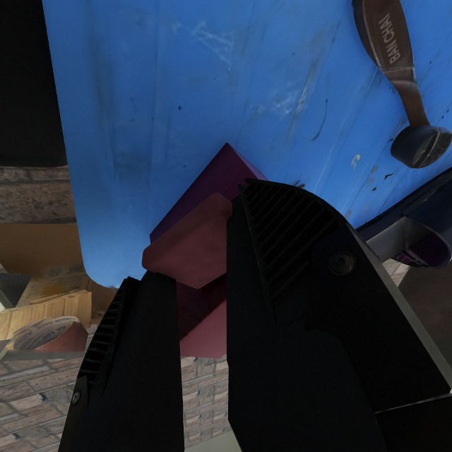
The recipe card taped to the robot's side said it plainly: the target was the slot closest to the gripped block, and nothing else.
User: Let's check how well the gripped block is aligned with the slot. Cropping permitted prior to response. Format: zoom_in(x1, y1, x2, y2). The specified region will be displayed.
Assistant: zoom_in(180, 160, 380, 360)
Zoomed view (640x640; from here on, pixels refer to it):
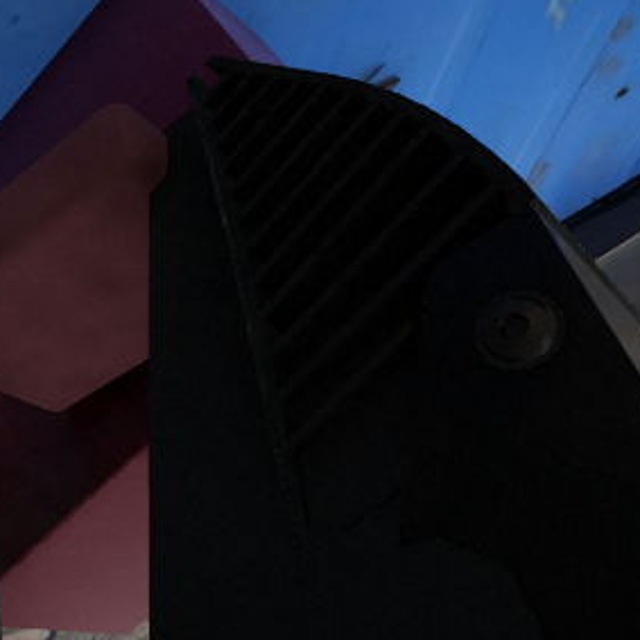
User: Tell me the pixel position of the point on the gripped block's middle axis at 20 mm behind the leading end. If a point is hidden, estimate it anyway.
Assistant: (77, 277)
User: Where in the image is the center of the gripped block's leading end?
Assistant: (163, 324)
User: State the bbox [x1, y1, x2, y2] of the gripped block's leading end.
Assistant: [55, 219, 298, 418]
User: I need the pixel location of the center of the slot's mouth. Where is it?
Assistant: (166, 307)
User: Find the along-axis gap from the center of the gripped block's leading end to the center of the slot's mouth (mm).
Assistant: 6.3
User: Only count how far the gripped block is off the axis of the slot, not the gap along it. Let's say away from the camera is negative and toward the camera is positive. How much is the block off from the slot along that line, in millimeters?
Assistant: +7.7 mm
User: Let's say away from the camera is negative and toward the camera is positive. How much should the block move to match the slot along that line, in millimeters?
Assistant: -7.7 mm
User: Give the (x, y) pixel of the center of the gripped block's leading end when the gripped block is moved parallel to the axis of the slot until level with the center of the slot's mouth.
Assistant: (188, 334)
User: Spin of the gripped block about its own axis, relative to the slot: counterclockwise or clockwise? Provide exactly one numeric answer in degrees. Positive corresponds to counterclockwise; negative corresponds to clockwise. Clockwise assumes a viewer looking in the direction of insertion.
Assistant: -12
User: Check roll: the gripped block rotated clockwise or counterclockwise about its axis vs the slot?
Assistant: Clockwise
